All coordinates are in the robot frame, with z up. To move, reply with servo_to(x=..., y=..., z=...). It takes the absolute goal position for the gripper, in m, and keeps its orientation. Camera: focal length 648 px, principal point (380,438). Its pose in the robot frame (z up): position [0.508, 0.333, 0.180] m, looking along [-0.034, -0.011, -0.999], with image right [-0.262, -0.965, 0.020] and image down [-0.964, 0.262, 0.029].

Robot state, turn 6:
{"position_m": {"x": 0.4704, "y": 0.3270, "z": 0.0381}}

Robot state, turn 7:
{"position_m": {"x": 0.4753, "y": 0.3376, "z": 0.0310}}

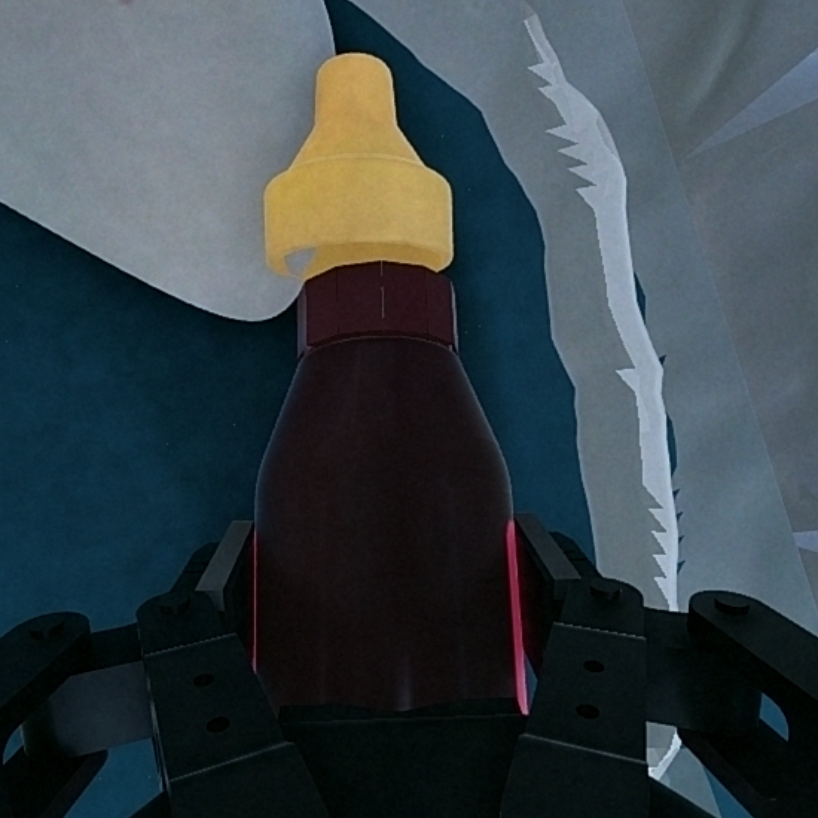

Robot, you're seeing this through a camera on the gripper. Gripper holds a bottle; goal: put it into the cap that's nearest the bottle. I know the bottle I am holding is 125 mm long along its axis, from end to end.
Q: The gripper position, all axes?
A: {"x": 0.4753, "y": 0.3376, "z": 0.0310}

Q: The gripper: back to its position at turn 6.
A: servo_to(x=0.4704, y=0.3270, z=0.0381)
